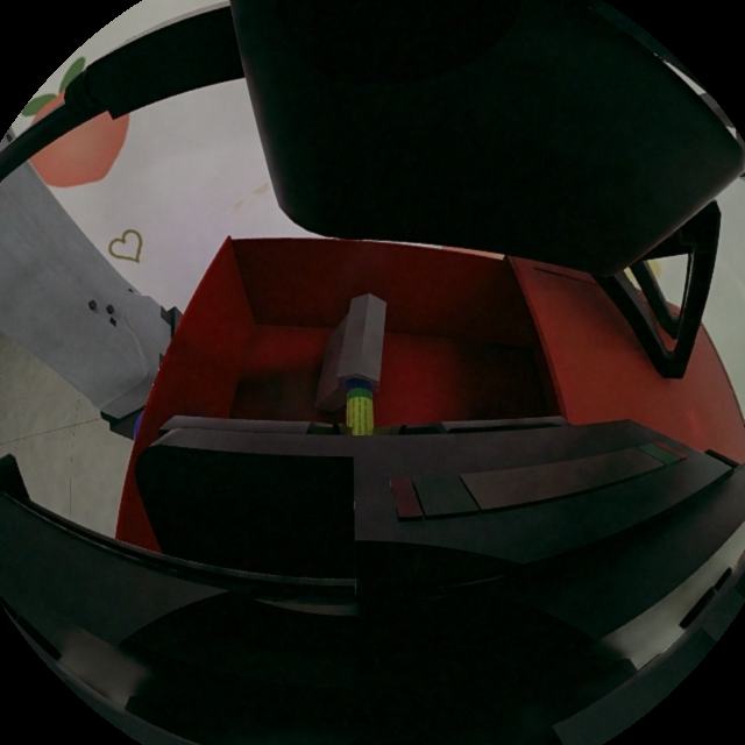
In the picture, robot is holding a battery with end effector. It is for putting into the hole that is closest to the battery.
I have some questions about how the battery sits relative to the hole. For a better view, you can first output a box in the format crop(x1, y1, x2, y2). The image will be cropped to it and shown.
crop(300, 350, 420, 470)
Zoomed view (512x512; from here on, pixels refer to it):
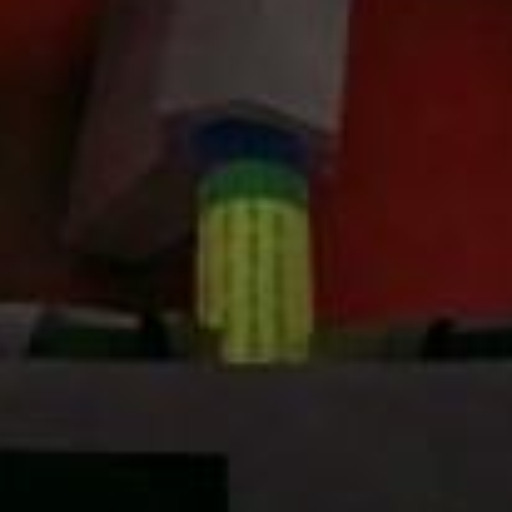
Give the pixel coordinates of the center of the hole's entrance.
(247, 148)
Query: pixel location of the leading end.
(253, 177)
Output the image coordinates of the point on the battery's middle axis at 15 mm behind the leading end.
(254, 320)
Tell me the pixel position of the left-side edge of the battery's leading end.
(199, 175)
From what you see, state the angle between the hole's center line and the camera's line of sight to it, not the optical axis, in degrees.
61°
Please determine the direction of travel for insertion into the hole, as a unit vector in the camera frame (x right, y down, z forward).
[0.09, -0.85, 0.52]
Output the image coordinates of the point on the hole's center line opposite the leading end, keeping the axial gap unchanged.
(245, 168)
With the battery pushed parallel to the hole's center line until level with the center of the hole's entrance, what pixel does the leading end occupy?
(255, 157)
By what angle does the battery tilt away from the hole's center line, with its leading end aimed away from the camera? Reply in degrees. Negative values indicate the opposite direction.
4
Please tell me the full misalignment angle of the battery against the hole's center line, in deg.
7°
